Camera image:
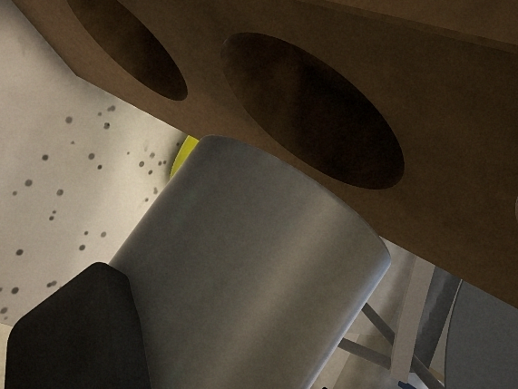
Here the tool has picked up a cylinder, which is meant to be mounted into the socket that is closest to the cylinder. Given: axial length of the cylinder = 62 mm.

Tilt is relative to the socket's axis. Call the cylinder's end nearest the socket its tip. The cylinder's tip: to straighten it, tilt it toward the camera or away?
Away, by 4°.
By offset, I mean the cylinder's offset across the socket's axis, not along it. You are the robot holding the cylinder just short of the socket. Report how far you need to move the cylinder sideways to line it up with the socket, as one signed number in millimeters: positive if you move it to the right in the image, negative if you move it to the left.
-8.2 mm
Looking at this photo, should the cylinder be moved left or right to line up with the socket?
It should be moved left.
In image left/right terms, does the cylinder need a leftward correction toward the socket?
Yes
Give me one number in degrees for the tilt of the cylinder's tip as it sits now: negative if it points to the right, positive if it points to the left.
+4°
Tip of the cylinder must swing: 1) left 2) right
2
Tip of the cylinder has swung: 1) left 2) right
1
